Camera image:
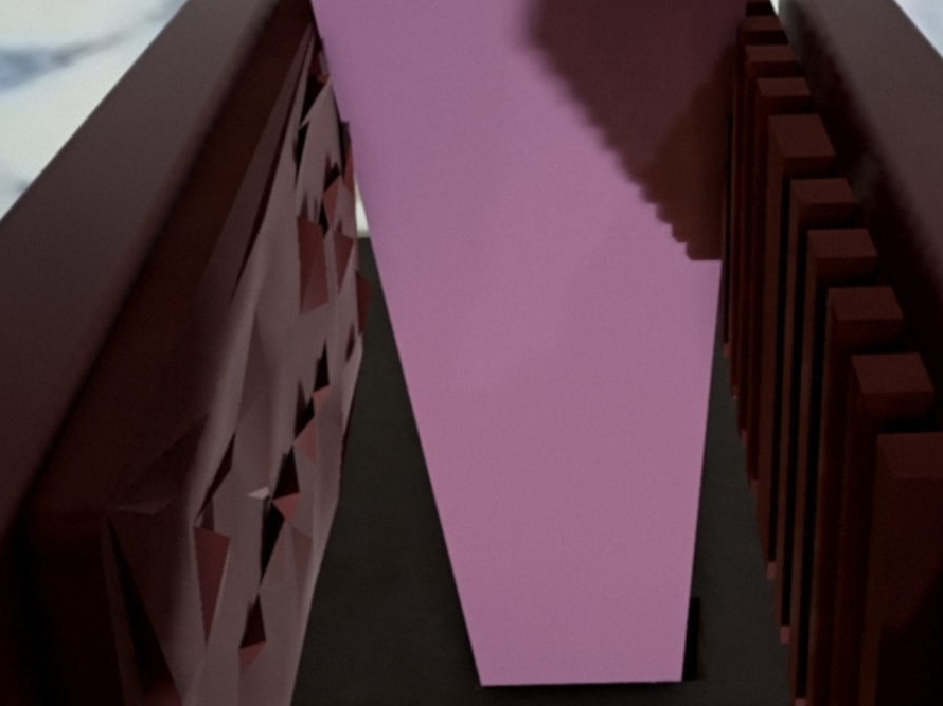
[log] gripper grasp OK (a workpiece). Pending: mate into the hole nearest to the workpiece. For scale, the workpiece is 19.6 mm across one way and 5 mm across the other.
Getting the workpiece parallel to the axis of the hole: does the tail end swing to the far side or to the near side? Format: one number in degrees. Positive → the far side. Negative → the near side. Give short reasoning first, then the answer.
Leading end at [581, 657]
50 mm back along its center line: [564, 433]
If it were straight, that would be at [561, 378]
The difference has a component of 53.5 px to the near side
At about 11.6 px/mm, that's 53.5 / 11.6 = 4.6 mm
Its tail end leans asin(4.6 / 50) = 5° that way, so its leading end points to the far side
Answer: +5
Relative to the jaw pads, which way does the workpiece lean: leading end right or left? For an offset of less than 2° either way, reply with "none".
none
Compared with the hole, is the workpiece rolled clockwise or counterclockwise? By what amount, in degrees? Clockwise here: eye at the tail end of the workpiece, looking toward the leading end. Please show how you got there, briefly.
Across its leading end, its midline runs from [482, 660] to [679, 655]
Matched to the hole, that would run from [482, 661] to [679, 653]
So it's rolled about 1° clockwise
Answer: Clockwise, 1°
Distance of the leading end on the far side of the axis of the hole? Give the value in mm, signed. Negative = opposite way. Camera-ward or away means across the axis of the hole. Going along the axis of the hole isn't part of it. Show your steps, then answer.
Leading end at [581, 657], hole at [590, 642]
Gap along the axis ≈ 5.4 mm
Pushed straight in, it lands at [582, 679]
Its miss has a component of 36.5 px to the near side
Scale that way ≈ 9.32 px/mm
Offset = 36.5 / 9.32 = 3.9 mm
Answer: -3.9
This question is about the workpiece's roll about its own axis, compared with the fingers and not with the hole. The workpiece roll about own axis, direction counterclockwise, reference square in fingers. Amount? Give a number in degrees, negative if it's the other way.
-1
